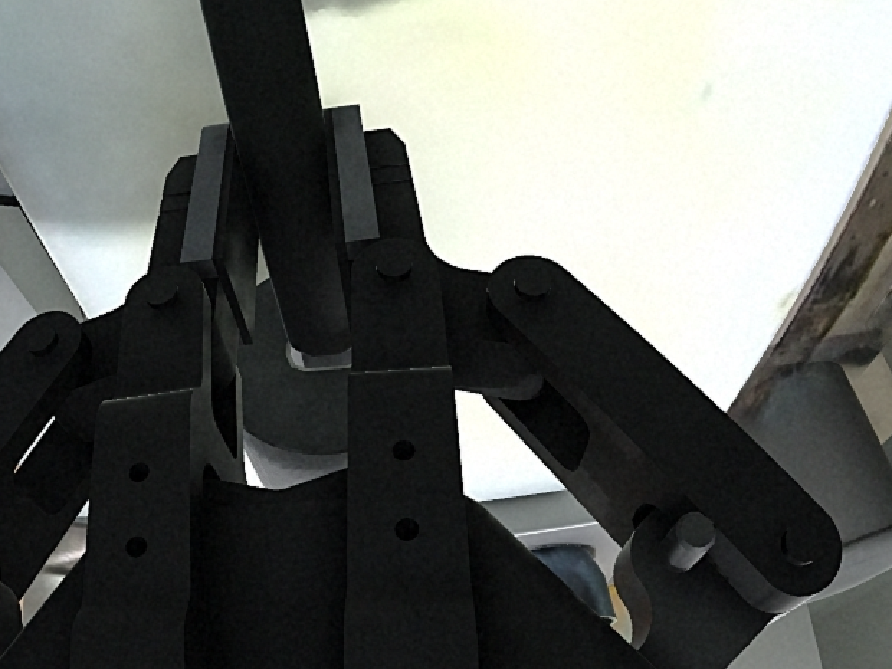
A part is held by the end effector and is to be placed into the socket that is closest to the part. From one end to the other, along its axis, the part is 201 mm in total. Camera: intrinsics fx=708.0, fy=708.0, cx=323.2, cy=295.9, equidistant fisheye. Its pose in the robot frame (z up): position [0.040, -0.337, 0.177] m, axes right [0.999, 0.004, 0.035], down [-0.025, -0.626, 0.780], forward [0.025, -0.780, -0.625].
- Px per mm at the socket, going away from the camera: 3.2
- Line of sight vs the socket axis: 34.9°
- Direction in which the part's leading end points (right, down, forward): [0.14, 0.67, 0.73]
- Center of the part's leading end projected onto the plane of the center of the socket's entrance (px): (332, 373)
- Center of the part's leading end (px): (326, 344)
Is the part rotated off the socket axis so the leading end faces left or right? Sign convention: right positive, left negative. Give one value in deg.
0.6
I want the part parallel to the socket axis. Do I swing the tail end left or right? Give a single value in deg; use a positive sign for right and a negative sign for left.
0.6
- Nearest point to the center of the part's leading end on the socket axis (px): (320, 316)
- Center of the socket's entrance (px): (326, 347)
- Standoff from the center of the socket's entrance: 13 mm
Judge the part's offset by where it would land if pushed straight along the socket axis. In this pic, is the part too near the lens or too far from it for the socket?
Too near
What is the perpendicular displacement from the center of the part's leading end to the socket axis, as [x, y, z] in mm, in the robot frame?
[-1.1, -0.1, -8.2]
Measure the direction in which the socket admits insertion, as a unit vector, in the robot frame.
[0.12, -0.99, 0.00]
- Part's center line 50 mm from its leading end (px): (289, 177)
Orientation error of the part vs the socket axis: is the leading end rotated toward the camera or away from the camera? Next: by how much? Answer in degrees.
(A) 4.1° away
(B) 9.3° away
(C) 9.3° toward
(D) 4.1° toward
D
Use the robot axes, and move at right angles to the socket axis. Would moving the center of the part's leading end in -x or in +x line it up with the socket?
-x
